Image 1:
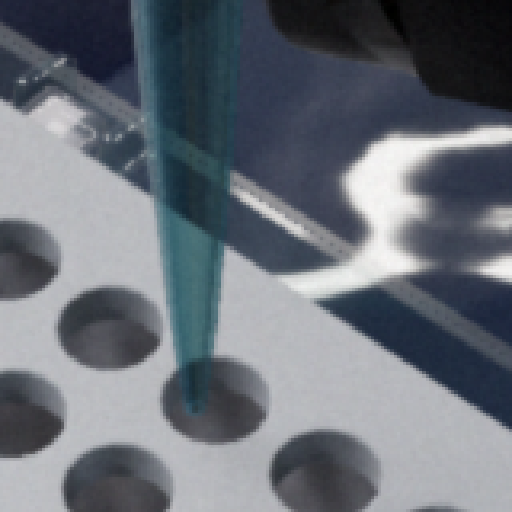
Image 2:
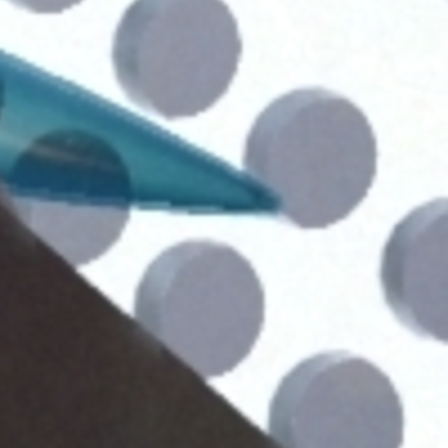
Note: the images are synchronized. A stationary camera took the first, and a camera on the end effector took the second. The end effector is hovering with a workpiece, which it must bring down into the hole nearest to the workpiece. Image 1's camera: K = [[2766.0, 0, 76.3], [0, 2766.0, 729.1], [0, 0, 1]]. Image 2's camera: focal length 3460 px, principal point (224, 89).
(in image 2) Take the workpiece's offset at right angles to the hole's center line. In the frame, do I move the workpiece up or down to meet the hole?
up
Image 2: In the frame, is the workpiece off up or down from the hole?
down
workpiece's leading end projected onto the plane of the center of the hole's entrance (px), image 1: (195, 428)
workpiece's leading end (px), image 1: (195, 408)
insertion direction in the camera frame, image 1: [0.05, 0.53, 0.85]
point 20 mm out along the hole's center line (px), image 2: (171, 110)
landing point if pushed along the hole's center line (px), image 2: (286, 208)
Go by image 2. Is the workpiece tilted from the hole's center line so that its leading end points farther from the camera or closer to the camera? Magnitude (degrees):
0°
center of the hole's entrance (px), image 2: (310, 158)
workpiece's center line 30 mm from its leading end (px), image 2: (45, 137)
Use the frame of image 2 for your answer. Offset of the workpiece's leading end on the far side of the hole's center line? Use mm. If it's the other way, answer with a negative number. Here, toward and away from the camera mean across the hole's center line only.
0.4
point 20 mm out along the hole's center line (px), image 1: (213, 211)
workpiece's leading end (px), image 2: (271, 204)
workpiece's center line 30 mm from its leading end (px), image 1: (189, 111)
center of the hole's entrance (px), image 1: (217, 399)
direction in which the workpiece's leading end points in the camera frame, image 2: [0.37, 0.13, 0.92]
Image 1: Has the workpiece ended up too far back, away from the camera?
No
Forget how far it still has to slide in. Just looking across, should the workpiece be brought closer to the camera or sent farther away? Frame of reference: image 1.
farther away
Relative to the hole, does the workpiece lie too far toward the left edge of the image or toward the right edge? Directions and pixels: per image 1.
It lies too far toward the left edge.
